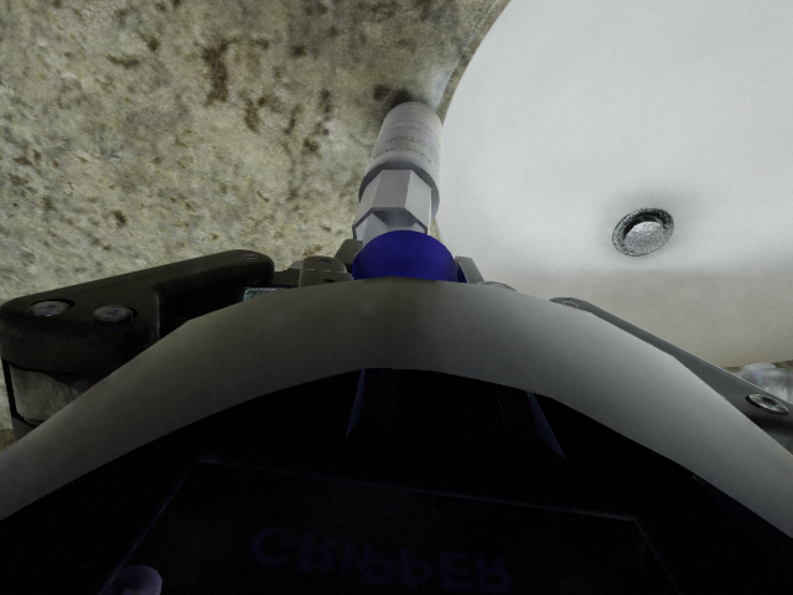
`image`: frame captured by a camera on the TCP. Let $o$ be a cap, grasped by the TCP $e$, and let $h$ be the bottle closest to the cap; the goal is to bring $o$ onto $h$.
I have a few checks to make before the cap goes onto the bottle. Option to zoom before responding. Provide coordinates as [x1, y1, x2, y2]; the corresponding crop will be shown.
[350, 160, 530, 340]
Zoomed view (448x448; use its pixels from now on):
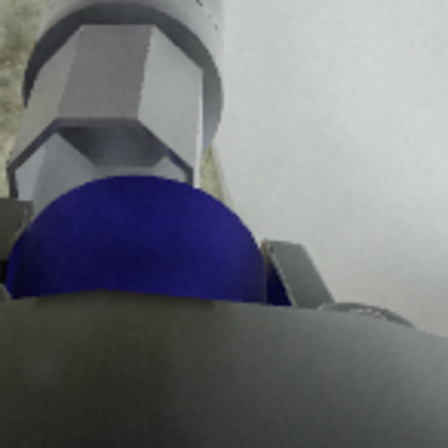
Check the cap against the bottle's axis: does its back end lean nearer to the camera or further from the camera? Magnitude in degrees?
Nearer, 1 deg
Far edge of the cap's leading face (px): (123, 379)
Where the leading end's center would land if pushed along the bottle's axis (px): (146, 228)
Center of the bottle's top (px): (101, 203)
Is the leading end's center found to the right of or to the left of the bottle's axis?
Right
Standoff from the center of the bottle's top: 14.8 mm
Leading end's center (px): (139, 285)
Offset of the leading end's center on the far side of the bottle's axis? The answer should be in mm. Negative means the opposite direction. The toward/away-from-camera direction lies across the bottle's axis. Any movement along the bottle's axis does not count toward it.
3.0
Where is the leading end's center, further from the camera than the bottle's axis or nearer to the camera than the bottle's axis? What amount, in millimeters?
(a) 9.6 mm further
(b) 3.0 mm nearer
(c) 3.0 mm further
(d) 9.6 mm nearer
c
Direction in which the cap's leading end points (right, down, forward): [0.08, -0.63, 0.77]
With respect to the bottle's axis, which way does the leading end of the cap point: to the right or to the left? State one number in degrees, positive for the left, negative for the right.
0
